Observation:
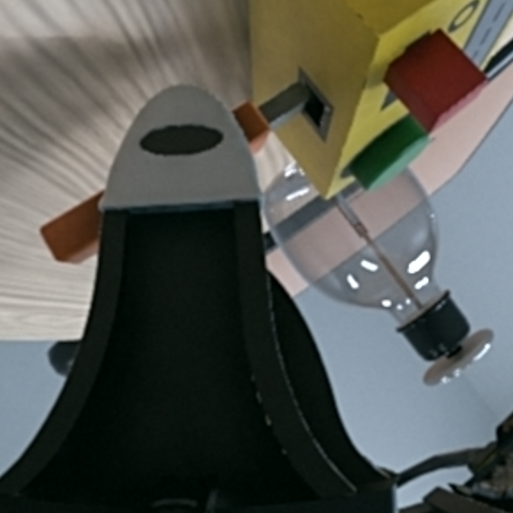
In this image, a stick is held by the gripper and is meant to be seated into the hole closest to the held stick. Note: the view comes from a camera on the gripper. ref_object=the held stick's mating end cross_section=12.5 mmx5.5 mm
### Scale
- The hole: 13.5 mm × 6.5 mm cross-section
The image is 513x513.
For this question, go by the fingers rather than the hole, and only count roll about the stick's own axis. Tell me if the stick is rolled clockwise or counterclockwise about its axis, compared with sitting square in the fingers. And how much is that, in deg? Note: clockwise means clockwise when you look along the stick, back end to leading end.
10 degrees clockwise
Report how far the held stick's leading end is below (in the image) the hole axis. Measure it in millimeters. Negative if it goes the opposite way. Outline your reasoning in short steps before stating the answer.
Leading end at x=302, y=94, hole at x=313, y=106
Gap along the axis ≈ 3.3 mm
Pushed straight in, it lands at x=312, y=87
Its miss has a component of 15.9 px up in the image
Scale that way ≈ 3.78 px/mm
Offset = 15.9 / 3.78 = 4.2 mm
Final answer: -4.2
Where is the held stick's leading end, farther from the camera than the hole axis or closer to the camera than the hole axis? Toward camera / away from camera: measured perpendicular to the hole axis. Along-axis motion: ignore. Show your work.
Leading end at x=302, y=94, hole at x=313, y=106
Gap along the axis ≈ 3.3 mm
Pushed straight in, it lands at x=312, y=87
Its miss has a component of 10.0 px closer to the camera
Scale that way ≈ 1.22 px/mm
Offset = 10.0 / 1.22 = 8.2 mm
Final answer: closer
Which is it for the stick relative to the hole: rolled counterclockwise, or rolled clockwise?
clockwise
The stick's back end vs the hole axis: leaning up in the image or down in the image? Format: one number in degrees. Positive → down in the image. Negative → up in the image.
+1
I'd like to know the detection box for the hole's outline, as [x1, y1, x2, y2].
[303, 83, 323, 128]
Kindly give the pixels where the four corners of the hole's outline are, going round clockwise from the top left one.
x=306, y=83, x=323, y=105, x=319, y=128, x=303, y=107
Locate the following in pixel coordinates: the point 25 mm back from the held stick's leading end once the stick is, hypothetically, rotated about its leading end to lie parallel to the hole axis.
x=219, y=145
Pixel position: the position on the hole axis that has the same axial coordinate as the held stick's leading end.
x=303, y=113
